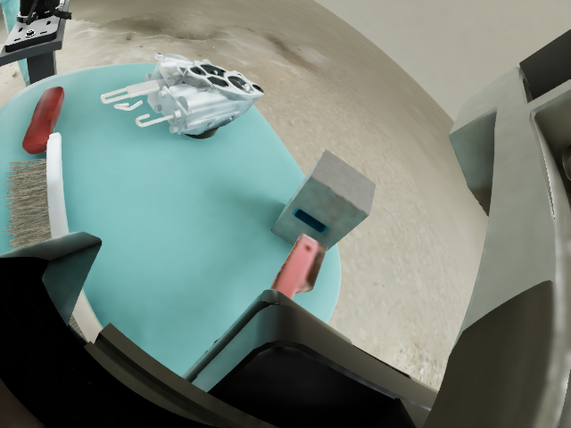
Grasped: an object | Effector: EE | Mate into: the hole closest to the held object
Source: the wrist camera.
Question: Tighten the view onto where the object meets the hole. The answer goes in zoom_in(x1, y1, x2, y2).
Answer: zoom_in(230, 180, 380, 330)
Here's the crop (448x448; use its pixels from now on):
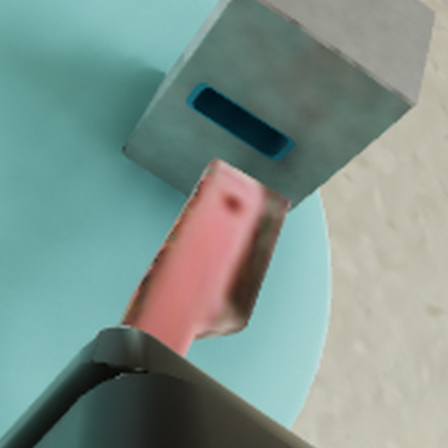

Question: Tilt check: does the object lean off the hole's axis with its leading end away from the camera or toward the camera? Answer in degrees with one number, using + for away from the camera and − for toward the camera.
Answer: 5

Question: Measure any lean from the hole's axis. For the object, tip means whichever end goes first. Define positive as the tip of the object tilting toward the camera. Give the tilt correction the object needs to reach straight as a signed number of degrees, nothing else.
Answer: 5

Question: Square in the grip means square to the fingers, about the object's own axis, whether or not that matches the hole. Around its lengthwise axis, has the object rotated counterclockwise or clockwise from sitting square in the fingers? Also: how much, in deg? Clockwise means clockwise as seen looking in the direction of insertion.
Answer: Counterclockwise, 8 degrees

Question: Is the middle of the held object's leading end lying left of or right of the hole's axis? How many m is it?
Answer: Right, 0.0064 m

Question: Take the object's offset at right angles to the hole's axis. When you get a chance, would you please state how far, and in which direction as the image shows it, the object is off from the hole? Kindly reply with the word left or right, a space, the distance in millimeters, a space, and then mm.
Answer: right 6.4 mm

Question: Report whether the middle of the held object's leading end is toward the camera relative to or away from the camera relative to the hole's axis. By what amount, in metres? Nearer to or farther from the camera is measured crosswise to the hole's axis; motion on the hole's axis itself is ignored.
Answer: Away, 0.0070 m

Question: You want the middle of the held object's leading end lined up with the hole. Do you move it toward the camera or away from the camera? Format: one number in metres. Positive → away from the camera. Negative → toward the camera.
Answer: -0.0070

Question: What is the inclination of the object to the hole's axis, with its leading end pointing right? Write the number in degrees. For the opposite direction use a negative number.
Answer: 0

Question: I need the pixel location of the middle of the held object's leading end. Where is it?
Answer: (249, 182)

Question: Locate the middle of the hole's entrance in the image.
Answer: (240, 123)

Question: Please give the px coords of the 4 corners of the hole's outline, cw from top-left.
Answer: (206, 84), (291, 140), (272, 159), (189, 105)

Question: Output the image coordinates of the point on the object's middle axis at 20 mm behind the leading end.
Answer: (217, 258)

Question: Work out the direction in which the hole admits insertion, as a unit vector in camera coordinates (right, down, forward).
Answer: [0.38, -0.65, 0.66]

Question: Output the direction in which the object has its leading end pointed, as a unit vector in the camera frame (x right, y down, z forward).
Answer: [0.36, -0.59, 0.72]

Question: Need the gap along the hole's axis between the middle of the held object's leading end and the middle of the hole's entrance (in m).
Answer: 0.0068 m

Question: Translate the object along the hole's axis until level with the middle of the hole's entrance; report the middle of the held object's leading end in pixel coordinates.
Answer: (260, 157)

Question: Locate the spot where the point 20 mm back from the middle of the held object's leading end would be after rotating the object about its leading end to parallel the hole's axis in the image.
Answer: (214, 263)
